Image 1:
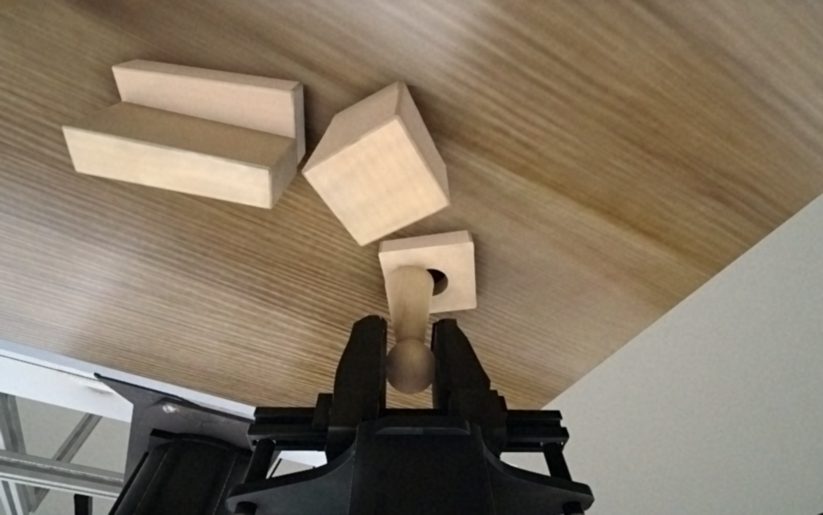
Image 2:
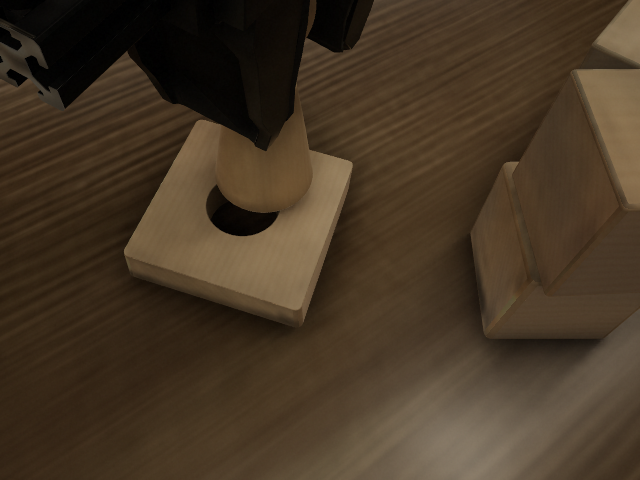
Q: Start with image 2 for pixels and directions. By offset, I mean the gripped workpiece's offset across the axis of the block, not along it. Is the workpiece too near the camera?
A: No
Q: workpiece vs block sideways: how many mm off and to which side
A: 5.3 mm, right
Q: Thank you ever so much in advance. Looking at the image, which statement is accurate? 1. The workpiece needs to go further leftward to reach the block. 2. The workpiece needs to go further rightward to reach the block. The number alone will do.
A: 1
